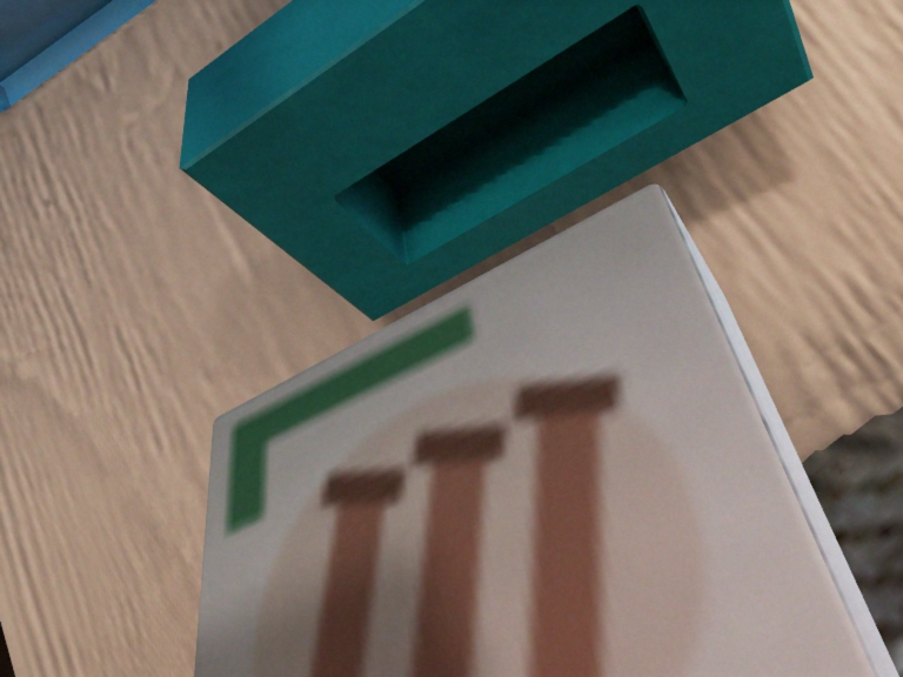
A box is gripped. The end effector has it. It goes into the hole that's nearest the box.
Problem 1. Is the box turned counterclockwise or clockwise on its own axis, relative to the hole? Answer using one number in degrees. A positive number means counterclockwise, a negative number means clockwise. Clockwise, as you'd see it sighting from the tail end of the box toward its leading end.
0
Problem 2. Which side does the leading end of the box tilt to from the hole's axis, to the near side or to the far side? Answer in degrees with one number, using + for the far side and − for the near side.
0
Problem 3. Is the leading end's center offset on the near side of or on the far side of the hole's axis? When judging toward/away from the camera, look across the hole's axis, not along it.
Near side
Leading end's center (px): (459, 356)
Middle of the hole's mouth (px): (507, 151)
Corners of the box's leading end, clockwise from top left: (209, 418), (656, 176), (724, 291), (325, 479)
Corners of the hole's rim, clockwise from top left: (331, 197), (639, 2), (689, 103), (406, 265)
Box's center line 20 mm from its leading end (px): (483, 488)
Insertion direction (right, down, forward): [-0.14, -0.77, 0.62]
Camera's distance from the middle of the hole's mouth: 16.3 cm
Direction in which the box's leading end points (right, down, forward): [-0.14, -0.77, 0.62]
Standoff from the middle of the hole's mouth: 60.4 mm
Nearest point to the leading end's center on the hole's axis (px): (581, 402)
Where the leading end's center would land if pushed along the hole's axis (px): (410, 95)
